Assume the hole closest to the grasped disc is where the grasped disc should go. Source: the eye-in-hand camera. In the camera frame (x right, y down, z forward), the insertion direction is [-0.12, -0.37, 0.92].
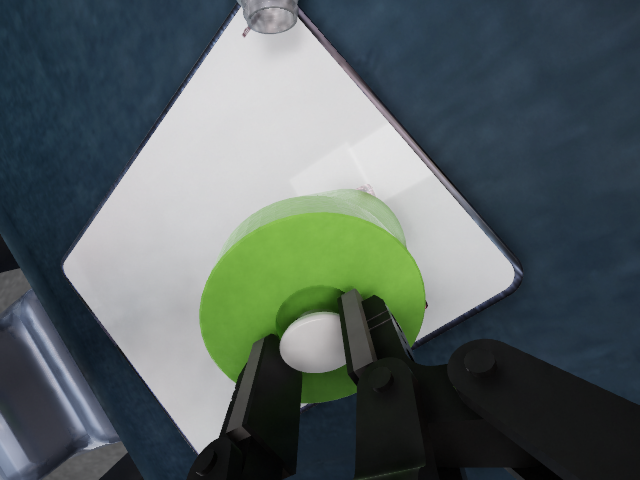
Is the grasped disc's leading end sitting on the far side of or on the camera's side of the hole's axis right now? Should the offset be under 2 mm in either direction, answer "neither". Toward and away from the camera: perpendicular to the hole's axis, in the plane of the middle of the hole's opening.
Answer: neither
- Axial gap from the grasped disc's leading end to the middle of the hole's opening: 3.7 mm

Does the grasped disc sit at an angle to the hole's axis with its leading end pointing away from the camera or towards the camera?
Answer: Towards

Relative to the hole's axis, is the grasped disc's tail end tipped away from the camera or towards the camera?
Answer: Away
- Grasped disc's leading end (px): (318, 327)
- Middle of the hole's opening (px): (317, 321)
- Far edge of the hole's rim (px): (323, 353)
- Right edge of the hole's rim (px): (358, 313)
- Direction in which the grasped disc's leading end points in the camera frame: [-0.13, -0.51, 0.85]
